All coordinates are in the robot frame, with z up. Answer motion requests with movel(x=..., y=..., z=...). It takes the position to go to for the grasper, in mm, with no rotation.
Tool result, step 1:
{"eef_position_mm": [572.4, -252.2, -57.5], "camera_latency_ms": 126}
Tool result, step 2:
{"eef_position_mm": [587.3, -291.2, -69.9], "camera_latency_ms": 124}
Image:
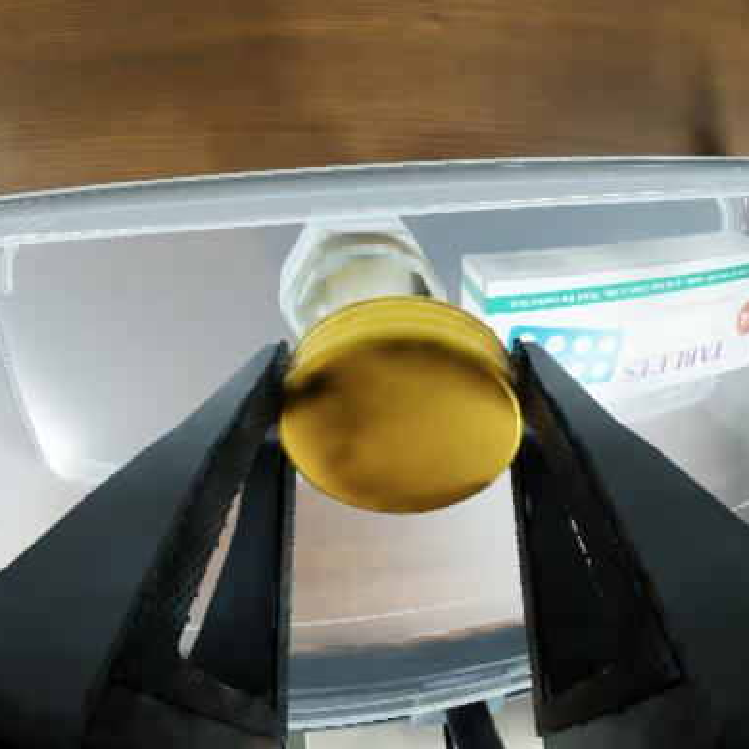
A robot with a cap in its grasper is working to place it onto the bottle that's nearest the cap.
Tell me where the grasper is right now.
[587.3, -291.2, -69.9]
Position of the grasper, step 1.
[572.4, -252.2, -57.5]
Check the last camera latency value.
124 ms
